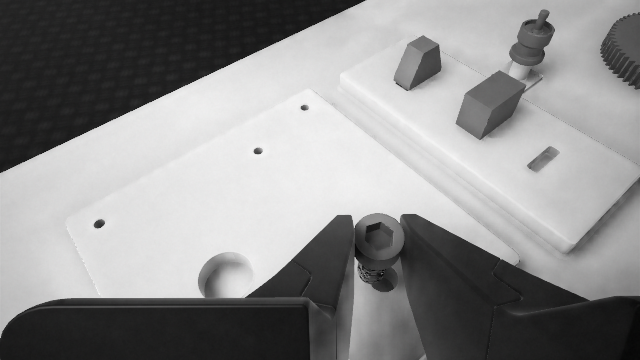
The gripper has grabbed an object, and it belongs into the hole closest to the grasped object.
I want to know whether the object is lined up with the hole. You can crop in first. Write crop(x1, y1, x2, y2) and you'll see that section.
crop(320, 190, 440, 310)
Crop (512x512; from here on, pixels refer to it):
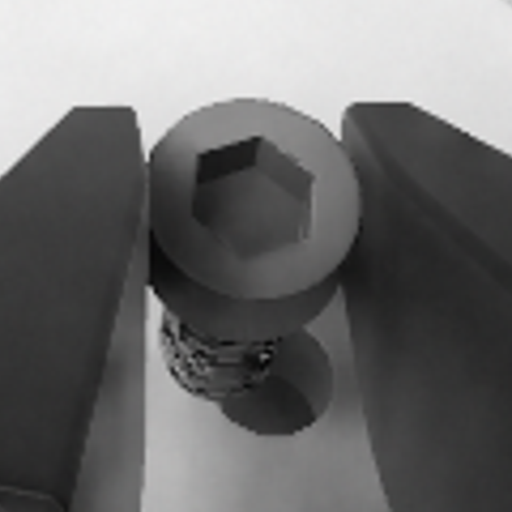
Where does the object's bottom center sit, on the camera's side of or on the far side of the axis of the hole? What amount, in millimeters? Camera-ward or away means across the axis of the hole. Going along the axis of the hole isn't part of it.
0.5 mm to the far side
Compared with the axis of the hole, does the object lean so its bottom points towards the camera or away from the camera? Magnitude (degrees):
7° away
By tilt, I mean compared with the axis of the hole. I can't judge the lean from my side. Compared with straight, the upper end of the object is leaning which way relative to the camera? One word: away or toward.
toward
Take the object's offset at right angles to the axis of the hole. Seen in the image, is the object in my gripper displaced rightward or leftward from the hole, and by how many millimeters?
Leftward, 4.2 mm
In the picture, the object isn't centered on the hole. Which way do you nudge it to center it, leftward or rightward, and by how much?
Rightward, 4.2 mm
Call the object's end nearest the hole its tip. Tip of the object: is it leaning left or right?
Left.
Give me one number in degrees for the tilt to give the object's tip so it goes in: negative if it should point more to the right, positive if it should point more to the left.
-2°
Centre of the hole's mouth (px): (270, 374)
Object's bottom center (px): (216, 344)
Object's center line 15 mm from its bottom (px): (233, 271)
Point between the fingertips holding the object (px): (232, 184)
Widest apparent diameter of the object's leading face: 117 px
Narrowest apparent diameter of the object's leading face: 109 px
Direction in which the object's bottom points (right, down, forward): [0.03, 0.51, 0.86]
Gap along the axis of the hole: 1.9 mm
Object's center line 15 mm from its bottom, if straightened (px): (232, 244)
